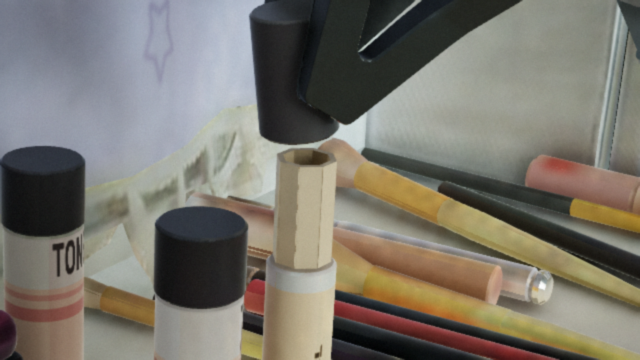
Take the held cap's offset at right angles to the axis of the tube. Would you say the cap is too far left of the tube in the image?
Yes

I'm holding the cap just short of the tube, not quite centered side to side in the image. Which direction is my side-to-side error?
Leftward.

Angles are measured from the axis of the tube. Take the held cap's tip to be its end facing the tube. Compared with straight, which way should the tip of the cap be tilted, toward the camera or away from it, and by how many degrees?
Toward the camera, 3°

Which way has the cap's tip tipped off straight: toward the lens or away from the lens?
Away from the lens, by 3°.

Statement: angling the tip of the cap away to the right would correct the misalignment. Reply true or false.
false

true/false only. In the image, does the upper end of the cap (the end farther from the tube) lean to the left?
true

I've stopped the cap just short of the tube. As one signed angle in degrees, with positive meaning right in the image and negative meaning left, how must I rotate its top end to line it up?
7°
